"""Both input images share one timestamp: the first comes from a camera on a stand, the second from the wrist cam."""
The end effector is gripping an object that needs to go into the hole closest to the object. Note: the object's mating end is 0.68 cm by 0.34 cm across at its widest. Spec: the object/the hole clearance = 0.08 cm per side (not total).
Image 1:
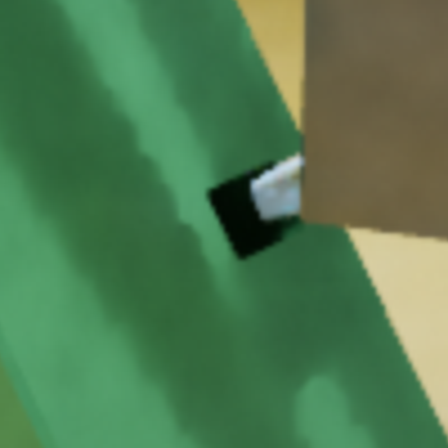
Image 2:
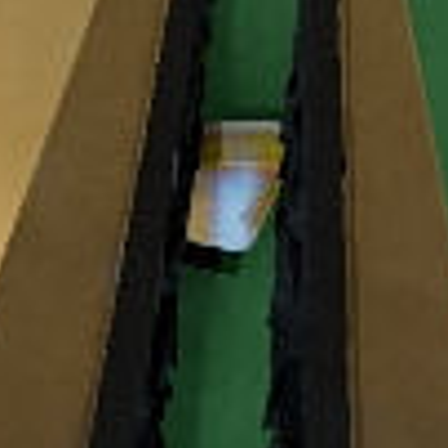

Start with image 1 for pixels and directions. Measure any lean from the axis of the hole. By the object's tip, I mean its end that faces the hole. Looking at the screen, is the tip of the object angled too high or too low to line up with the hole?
Too high

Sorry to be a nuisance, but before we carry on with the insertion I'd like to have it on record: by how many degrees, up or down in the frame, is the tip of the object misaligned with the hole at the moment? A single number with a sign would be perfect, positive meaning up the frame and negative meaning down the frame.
+6°

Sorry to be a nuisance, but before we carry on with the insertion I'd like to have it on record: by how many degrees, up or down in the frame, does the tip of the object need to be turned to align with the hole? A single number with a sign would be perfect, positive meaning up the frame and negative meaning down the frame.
-6°

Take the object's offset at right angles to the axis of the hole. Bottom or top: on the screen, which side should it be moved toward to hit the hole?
bottom

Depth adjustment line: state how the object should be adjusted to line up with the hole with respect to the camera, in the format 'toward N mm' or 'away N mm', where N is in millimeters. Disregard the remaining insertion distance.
away 1.6 mm

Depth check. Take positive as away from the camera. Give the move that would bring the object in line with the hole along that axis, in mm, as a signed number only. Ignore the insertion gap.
+1.6

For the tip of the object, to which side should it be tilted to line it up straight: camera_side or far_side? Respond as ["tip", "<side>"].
["tip", "far_side"]

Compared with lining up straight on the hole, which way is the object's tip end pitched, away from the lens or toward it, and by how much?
Toward the lens, 7°

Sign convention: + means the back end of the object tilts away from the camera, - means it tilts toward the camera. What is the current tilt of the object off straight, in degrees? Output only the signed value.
+7
